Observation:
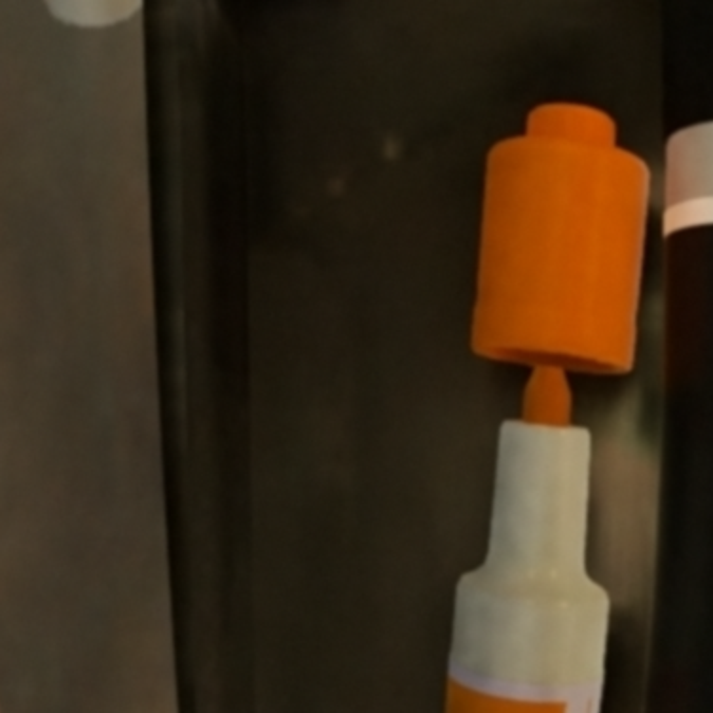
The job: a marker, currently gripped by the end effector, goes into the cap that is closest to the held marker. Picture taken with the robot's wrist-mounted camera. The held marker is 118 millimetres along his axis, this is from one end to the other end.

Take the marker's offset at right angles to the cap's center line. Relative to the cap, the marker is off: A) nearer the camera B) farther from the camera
A
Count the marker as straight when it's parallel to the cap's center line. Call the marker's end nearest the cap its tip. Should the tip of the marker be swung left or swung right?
It should be swung right.
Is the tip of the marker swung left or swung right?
It's swung left.
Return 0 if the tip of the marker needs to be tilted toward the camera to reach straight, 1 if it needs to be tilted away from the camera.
1
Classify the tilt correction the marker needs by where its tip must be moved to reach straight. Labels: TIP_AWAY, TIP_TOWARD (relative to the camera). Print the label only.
TIP_AWAY
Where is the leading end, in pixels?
(549, 366)
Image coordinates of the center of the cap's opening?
(550, 360)
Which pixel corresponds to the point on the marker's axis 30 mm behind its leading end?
(530, 635)
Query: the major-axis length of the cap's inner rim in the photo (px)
124 px
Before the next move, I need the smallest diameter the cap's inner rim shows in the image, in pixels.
13 px
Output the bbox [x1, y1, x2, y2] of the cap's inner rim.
[489, 349, 612, 370]
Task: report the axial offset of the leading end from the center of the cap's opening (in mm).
1.8 mm
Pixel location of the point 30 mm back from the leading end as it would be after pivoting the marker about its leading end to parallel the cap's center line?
(518, 640)
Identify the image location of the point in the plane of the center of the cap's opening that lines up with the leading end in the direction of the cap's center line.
(550, 350)
